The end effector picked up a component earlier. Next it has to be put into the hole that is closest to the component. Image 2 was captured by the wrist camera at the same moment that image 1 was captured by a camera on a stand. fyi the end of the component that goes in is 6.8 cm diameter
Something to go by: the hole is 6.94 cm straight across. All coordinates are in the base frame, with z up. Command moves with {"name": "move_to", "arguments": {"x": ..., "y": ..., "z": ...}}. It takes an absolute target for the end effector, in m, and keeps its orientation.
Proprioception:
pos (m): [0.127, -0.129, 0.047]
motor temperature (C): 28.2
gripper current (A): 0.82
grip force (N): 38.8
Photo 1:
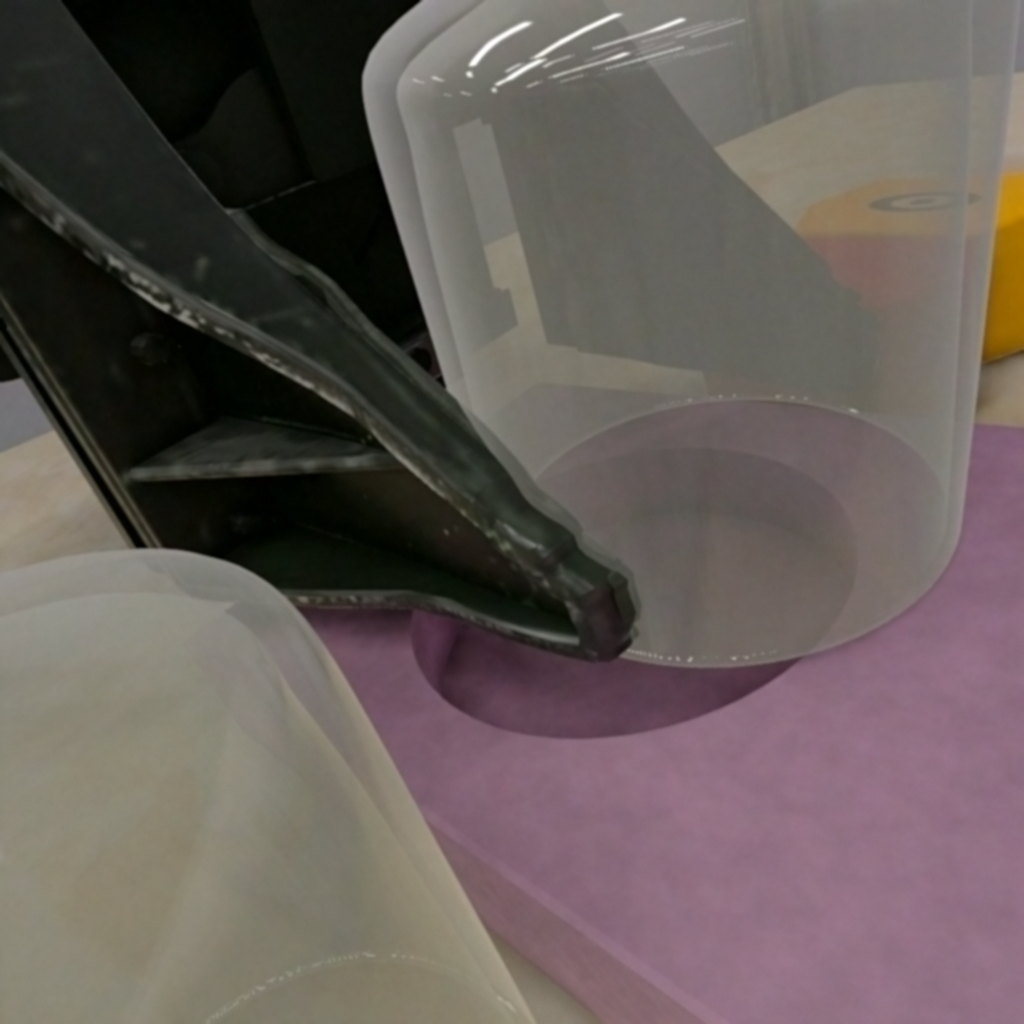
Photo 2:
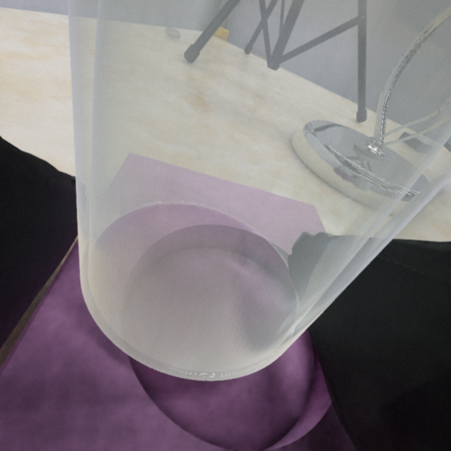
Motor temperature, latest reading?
28.2 C
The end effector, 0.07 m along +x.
{"name": "move_to", "arguments": {"x": 0.197, "y": -0.129, "z": 0.047}}
